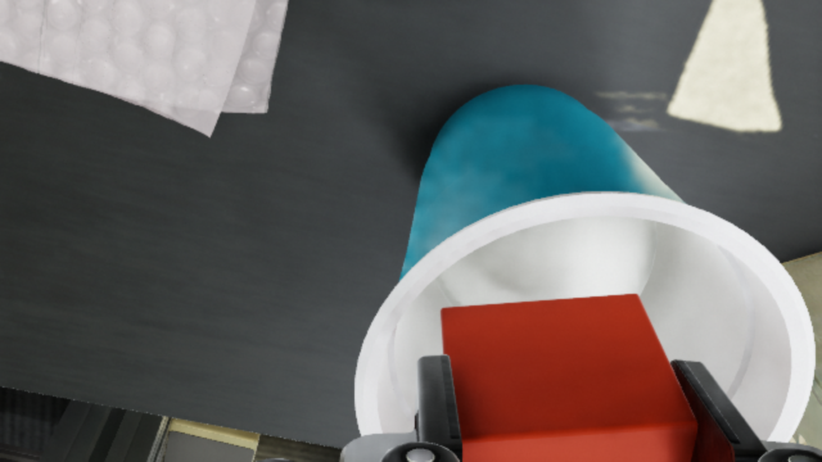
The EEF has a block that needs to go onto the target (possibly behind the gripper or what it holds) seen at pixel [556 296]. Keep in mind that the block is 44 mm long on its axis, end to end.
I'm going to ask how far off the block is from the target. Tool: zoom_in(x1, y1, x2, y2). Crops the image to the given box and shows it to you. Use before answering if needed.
zoom_in(360, 132, 690, 462)
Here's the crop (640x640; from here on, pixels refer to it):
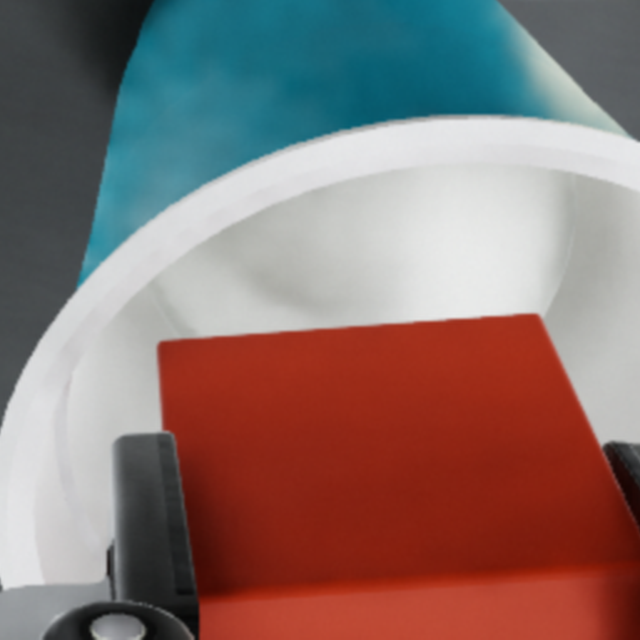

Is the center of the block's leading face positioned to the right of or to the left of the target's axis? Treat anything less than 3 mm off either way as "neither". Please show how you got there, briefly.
Leading end at (349, 477), target at (381, 319)
Gap along the axis ≈ 31.6 mm
Pushed straight on, it lands at (317, 331)
Its miss has a component of 65.3 px left
Scale that way ≈ 7.39 px/mm
Offset = 65.3 / 7.39 = 8.8 mm
Answer: left

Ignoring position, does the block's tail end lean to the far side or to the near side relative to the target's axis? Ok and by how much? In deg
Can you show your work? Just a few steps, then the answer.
If it were straight, the block would be seen about 39° from end-on
It's seen about 38° from end-on
Its tail end leans 39 - 38 = 1° to the near side, so its leading end points to the far side
Answer: near side, 1 degree

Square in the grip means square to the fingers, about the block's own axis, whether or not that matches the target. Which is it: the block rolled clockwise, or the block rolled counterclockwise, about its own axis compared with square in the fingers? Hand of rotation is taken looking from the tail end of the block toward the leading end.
counterclockwise

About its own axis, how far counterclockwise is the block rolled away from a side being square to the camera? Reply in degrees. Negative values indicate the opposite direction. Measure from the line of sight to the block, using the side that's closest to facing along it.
-9
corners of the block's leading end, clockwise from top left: (155, 337), (540, 308), (527, 605), (178, 629)
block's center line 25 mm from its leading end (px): (382, 622)
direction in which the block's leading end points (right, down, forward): [-0.01, -0.46, 0.89]
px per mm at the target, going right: 7.4
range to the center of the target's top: 22.8 cm
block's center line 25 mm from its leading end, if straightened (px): (382, 626)
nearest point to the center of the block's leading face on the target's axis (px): (423, 464)
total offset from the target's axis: 8.9 mm
